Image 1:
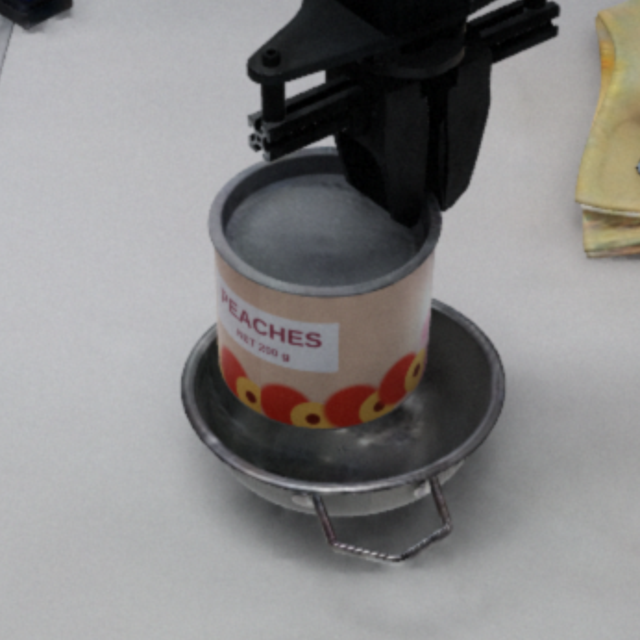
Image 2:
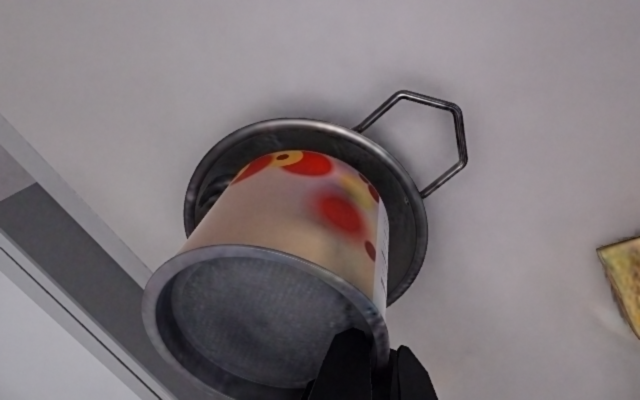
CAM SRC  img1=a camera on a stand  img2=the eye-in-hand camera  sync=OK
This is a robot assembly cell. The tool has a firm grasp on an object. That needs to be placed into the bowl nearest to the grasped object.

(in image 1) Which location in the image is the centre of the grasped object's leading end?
(322, 356)

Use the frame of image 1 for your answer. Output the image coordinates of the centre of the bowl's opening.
(341, 379)

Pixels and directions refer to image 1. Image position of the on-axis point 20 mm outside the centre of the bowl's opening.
(341, 329)

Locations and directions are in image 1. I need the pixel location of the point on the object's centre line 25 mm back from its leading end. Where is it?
(323, 296)

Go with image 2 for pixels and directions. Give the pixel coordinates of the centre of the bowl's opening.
(301, 238)

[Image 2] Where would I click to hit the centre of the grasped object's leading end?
(304, 225)

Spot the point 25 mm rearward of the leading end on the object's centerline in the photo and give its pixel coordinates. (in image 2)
(289, 269)

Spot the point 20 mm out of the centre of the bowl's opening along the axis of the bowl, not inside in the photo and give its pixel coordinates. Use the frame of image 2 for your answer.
(291, 269)

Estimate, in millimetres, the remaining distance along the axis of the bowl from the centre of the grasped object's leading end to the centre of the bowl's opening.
3.6 mm

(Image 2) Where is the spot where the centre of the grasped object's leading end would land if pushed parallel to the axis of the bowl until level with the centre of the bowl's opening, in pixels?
(306, 220)

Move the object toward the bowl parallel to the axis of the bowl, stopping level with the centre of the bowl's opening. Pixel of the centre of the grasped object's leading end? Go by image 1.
(322, 365)

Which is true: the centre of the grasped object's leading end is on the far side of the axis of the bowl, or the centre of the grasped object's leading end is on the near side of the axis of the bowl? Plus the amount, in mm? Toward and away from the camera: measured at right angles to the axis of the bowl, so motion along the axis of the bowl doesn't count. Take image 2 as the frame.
9.1 mm to the near side

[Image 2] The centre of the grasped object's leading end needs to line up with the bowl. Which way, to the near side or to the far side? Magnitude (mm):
9.1 mm to the far side

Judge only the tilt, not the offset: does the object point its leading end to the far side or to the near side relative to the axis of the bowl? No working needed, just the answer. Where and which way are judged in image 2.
near side

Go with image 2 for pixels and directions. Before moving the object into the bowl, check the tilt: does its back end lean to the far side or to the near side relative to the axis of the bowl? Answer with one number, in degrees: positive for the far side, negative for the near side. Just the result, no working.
4

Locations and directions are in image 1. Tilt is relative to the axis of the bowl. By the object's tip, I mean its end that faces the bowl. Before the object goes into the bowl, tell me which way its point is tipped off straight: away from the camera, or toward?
Away

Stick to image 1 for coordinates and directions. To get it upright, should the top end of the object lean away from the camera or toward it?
away
